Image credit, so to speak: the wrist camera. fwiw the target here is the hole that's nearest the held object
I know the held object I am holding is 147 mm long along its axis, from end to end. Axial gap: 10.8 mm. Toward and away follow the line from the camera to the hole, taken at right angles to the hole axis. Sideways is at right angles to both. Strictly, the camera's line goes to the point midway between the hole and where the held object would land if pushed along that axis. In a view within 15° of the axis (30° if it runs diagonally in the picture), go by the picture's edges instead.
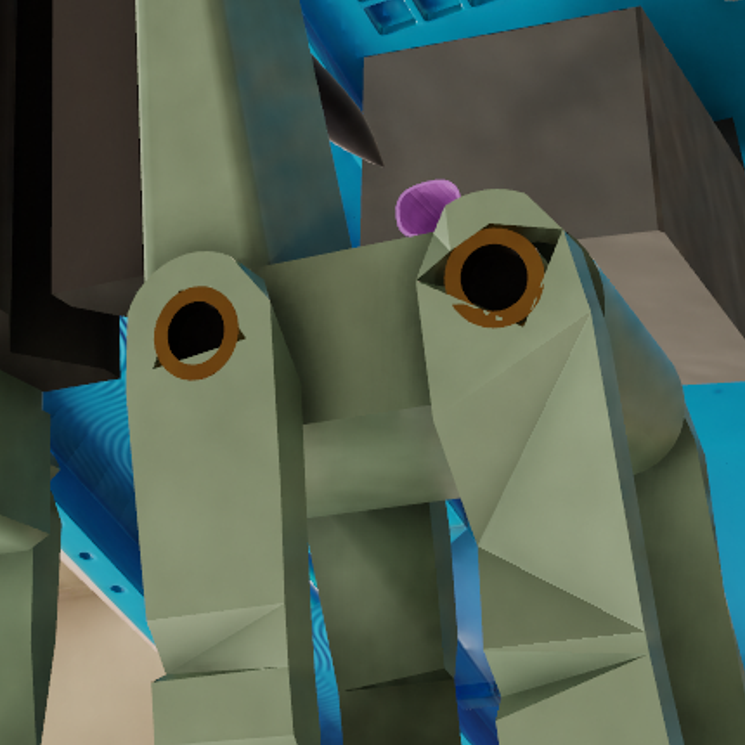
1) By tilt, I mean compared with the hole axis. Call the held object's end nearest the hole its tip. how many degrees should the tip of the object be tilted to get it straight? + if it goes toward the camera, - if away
+6°
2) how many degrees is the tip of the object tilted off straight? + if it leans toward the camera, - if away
-6°
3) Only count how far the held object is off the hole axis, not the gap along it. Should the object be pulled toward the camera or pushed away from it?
pulled
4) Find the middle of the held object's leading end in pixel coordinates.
(382, 165)
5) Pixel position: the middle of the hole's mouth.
(428, 208)
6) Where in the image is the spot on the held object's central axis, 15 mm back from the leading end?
(342, 124)
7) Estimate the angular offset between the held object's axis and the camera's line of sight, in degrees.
28 degrees
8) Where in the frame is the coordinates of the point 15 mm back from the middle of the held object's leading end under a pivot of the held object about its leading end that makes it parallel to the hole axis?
(334, 116)
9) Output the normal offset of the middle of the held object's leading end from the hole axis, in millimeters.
2.8 mm
